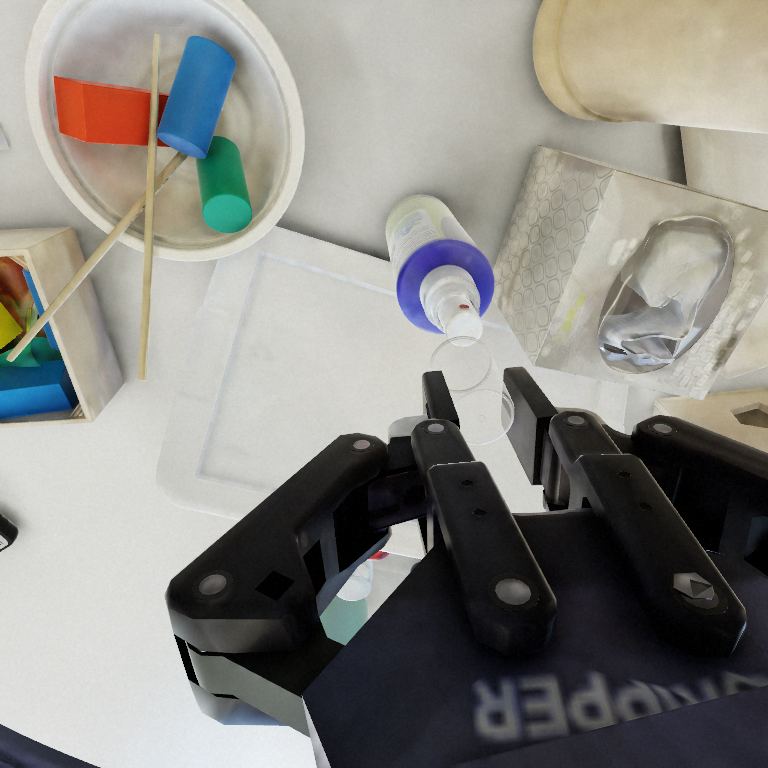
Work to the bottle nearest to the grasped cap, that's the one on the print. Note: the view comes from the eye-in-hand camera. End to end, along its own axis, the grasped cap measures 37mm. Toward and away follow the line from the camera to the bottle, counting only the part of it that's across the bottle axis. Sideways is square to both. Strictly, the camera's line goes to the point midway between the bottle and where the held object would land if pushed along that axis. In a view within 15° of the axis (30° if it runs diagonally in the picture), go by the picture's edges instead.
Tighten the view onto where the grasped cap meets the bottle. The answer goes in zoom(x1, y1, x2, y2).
zoom(370, 270, 530, 430)
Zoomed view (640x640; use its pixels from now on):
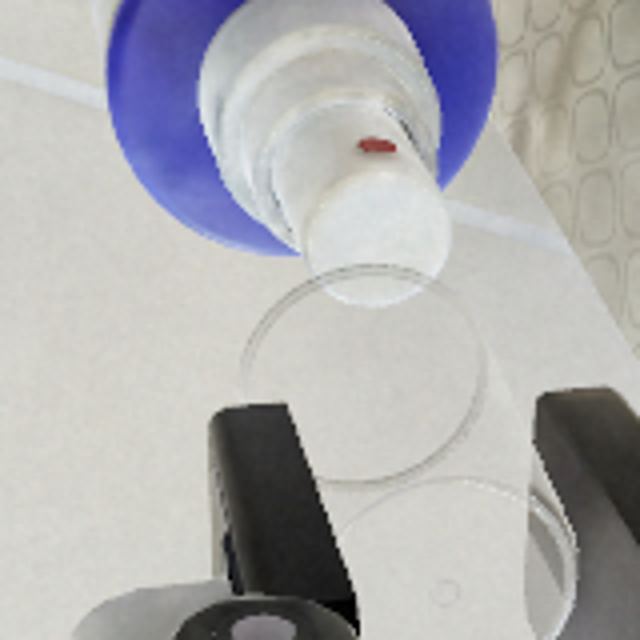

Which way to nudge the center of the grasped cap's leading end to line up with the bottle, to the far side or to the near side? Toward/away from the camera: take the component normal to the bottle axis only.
far side

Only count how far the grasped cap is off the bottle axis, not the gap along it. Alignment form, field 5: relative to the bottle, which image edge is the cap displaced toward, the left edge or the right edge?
Left edge

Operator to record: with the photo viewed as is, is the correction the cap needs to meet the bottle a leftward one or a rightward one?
Rightward

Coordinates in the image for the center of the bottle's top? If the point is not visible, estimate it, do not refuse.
(378,240)

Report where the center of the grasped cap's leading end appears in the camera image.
(362,379)

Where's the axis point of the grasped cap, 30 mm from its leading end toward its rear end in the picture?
(427,547)

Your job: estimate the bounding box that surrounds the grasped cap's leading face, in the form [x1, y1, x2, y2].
[237, 263, 487, 489]

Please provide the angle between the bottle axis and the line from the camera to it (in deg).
26 deg

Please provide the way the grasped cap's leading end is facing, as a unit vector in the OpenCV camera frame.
[-0.04, -0.47, 0.88]

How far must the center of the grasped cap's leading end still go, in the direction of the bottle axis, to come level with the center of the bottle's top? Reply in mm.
33.2 mm

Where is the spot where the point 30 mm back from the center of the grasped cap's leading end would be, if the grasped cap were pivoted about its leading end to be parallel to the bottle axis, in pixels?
(427,551)

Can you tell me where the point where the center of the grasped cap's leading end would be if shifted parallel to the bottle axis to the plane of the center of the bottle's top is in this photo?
(309,237)
